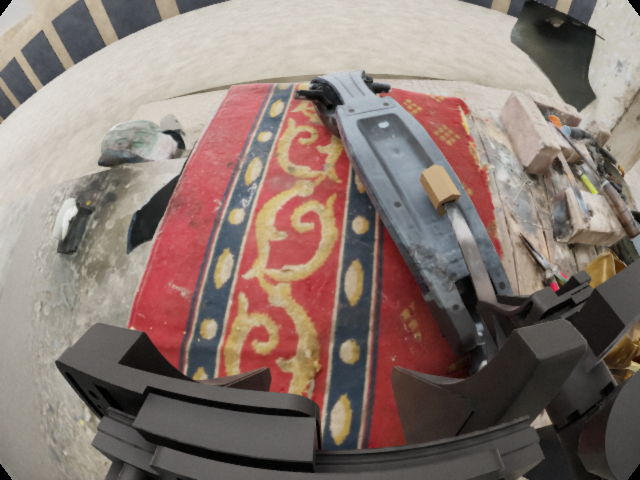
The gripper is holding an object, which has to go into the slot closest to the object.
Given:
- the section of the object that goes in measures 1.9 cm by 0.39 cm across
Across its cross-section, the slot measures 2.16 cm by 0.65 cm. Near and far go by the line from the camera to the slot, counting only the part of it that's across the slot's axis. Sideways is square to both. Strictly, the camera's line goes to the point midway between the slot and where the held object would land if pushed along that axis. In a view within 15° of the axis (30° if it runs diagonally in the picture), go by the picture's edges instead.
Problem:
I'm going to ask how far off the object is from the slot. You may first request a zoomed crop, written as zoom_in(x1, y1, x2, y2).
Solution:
zoom_in(400, 160, 500, 260)
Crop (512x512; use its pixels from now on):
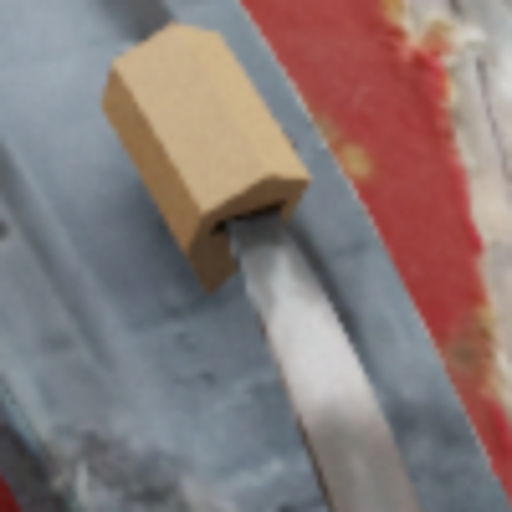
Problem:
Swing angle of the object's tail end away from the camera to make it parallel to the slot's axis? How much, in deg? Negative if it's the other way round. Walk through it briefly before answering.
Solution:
If it were straight, the object would be seen about 68° from end-on
It's seen about 63° from end-on
Its tail end leans 68 - 63 = 5° closer to the camera, so its leading end points farther from the camera
Answer: 5
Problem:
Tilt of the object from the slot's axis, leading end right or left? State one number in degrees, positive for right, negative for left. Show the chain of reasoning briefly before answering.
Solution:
Leading end at (251,219)
50 mm back along its center line: (331,401)
If it were straight, that would be at (349,397)
The difference has a component of 18.0 px left
At about 4.28 px/mm, that's 18.0 / 4.28 = 4.2 mm
Its tail end leans asin(4.2 / 50) = 5° that way, so its leading end points right
Answer: 5
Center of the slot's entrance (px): (248,217)
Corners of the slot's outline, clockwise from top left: (215,222), (287,198), (280,213), (208,236)
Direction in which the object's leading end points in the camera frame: [-0.16, -0.87, 0.46]
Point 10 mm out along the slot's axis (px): (268,251)
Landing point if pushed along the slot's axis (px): (249,216)
